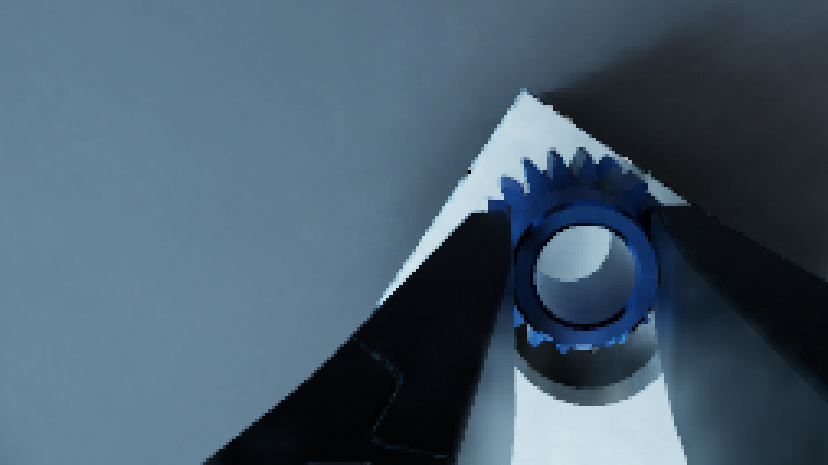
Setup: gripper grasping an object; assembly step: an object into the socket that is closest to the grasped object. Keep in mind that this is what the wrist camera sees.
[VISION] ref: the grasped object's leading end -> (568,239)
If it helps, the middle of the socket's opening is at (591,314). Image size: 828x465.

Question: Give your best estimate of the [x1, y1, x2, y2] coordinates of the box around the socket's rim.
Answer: [499, 222, 683, 405]
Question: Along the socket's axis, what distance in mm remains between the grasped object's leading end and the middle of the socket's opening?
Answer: Unclear when looking along the axis: probably 6 to 22 mm. A look from the side would settle it.
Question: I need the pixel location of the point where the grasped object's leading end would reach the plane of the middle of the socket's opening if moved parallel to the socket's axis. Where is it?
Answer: (565,233)
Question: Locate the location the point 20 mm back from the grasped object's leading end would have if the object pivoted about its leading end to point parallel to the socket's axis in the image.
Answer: (573,249)
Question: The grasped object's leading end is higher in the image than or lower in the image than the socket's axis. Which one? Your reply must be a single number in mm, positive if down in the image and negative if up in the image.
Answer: -10.9
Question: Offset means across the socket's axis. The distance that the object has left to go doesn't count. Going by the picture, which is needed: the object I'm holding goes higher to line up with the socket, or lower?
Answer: lower
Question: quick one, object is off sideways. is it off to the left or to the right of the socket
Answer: to the left
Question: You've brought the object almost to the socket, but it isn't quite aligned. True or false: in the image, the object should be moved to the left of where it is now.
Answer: False
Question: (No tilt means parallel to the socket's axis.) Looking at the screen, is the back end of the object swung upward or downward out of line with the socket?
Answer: downward
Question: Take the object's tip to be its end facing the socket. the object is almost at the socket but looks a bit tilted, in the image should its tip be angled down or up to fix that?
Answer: its tip should be angled down.
